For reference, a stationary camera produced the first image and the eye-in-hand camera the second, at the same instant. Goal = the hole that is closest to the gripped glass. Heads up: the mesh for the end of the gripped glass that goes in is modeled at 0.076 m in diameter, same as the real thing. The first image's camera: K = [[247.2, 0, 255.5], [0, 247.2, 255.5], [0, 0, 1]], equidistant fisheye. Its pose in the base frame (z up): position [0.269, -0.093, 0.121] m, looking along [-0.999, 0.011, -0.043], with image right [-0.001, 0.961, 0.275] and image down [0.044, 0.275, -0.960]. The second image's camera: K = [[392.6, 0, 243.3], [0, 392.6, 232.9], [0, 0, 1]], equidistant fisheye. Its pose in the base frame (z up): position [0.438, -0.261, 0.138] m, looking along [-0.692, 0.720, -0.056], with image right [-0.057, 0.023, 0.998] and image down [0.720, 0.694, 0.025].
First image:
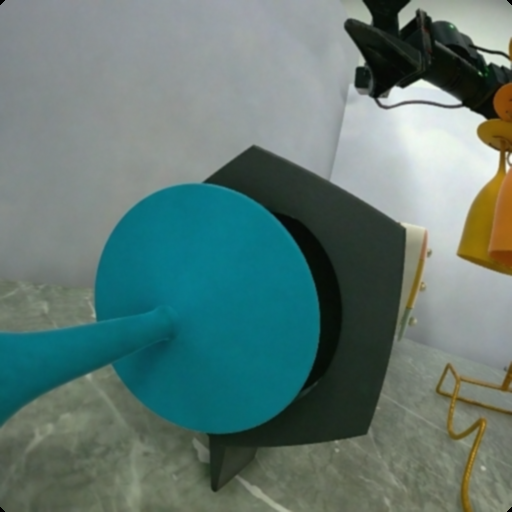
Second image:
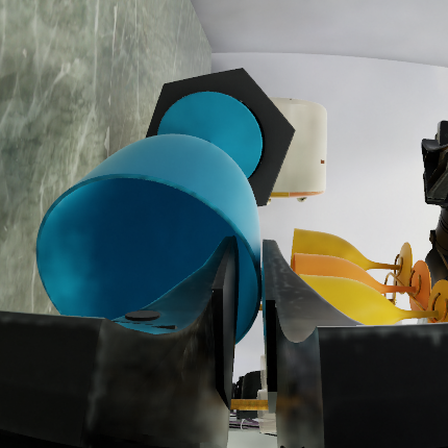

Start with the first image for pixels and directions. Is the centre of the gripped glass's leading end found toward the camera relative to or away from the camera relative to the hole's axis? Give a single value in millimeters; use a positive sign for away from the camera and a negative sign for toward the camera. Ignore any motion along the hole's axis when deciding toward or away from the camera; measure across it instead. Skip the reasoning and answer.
1

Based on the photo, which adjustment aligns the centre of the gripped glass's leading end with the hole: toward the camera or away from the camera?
Toward

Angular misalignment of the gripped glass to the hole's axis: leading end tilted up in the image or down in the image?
Up

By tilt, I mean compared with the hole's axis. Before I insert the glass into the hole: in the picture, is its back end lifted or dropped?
Dropped

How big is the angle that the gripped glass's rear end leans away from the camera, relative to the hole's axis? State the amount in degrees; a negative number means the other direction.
-14

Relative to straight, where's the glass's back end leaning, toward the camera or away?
It's leaning toward the camera.

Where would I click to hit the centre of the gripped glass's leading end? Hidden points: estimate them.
[181, 317]

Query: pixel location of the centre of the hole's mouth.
[230, 309]

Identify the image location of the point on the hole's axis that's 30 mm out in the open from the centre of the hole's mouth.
[163, 316]

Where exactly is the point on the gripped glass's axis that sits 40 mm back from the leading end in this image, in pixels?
[57, 357]

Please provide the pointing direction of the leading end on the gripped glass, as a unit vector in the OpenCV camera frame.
[0.27, 0.03, 0.96]

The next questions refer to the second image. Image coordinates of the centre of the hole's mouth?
[214, 143]

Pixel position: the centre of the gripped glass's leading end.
[208, 143]

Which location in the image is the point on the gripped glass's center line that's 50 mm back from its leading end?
[196, 167]

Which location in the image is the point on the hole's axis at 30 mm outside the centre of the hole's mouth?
[208, 144]

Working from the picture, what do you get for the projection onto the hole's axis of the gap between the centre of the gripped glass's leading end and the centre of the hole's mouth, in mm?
23 mm

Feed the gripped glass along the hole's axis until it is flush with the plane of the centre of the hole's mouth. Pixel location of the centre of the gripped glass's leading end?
[213, 142]

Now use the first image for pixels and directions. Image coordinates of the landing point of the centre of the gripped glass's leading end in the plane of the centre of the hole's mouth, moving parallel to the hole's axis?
[228, 311]

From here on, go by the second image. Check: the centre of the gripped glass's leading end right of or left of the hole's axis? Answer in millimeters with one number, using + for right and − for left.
-1

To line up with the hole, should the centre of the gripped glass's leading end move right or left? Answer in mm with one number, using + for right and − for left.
1
